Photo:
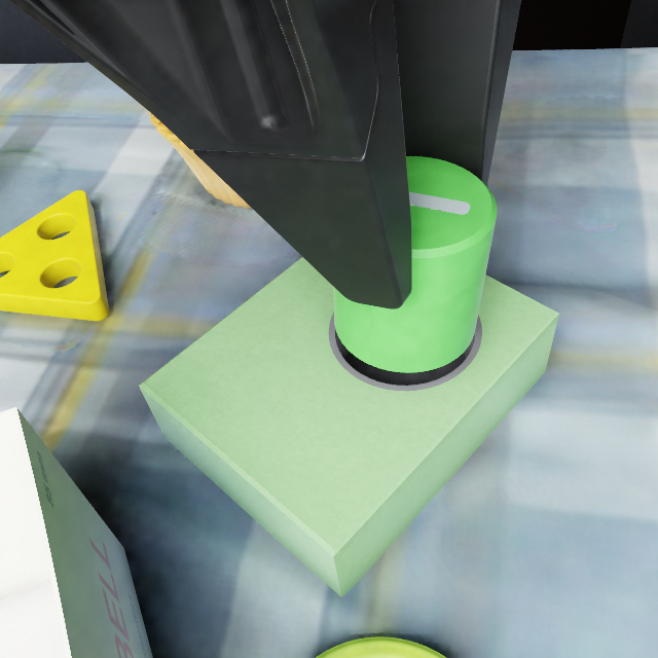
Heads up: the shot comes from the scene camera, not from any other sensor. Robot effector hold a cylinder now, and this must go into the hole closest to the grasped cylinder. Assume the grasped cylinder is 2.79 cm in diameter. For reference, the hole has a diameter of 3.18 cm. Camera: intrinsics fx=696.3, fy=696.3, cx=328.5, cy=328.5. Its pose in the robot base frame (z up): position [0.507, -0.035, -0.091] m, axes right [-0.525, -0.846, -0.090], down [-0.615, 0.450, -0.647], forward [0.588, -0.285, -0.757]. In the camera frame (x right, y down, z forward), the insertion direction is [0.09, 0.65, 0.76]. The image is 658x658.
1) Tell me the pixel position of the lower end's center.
(404, 321)

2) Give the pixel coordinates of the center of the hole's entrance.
(404, 328)

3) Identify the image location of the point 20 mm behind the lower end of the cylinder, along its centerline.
(410, 244)

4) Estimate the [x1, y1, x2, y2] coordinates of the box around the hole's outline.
[335, 278, 475, 385]

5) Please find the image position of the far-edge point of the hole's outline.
(403, 278)

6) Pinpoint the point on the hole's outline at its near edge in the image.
(405, 385)

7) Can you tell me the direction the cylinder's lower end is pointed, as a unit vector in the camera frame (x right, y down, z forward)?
[0.03, 0.68, 0.73]

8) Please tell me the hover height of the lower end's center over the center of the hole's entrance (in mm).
16

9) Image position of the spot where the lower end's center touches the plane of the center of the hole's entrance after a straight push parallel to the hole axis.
(404, 369)

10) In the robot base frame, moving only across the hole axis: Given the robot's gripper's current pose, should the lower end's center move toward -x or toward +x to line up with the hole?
+x

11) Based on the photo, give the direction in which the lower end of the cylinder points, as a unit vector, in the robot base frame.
[0.00, 0.08, -1.00]

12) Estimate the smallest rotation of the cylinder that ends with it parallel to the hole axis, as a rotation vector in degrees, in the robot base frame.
[-4, 0, 0]

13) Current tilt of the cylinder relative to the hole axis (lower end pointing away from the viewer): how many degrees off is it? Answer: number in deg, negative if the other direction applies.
-3

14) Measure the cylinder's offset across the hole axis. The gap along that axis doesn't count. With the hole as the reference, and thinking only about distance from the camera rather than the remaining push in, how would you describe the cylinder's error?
Closer to the camera than the target

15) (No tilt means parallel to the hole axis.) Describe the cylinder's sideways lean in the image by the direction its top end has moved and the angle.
Right, 4°

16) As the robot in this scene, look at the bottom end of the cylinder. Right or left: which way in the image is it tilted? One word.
left

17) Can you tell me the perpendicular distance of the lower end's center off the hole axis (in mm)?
12
